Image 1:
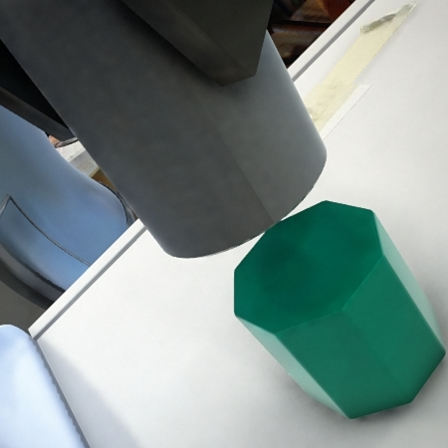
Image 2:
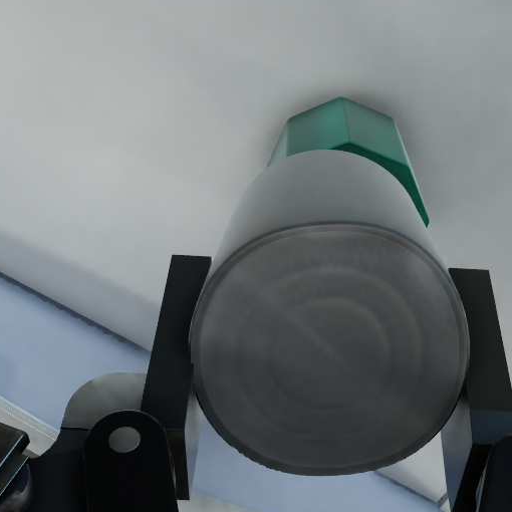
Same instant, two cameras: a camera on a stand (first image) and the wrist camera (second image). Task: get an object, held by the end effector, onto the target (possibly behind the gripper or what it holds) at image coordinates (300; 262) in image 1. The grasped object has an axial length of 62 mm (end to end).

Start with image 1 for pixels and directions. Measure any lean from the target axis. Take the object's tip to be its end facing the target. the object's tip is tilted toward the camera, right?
yes
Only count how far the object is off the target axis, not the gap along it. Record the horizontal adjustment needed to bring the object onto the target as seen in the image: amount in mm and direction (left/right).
1.7 mm right
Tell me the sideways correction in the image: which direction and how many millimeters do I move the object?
Right, 1.7 mm
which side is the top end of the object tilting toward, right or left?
right
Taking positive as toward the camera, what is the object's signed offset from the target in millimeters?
-6.5 mm
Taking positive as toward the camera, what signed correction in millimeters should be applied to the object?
+6.5 mm
